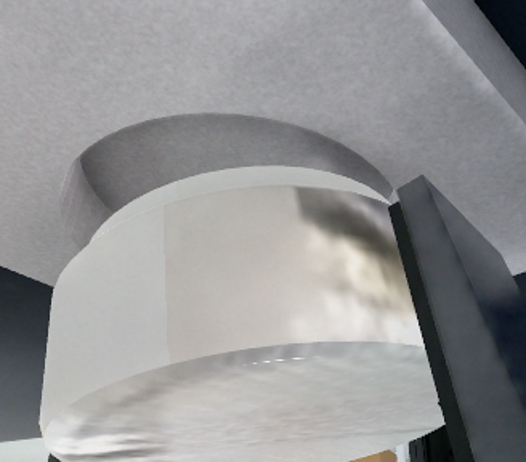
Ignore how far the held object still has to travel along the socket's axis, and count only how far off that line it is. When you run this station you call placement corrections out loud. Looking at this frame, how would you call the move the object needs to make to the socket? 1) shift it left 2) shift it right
1
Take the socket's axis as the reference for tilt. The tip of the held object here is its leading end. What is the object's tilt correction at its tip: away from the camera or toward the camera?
The tip needs 1.5° toward the camera.
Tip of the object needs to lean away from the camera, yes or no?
No
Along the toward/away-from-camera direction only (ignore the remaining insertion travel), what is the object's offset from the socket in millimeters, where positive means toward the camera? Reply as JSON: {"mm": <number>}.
{"mm": 5.1}
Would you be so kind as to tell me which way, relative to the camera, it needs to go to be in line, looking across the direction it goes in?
Away from the camera
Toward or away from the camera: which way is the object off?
Toward the camera
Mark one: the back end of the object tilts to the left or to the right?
right
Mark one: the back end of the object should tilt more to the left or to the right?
left
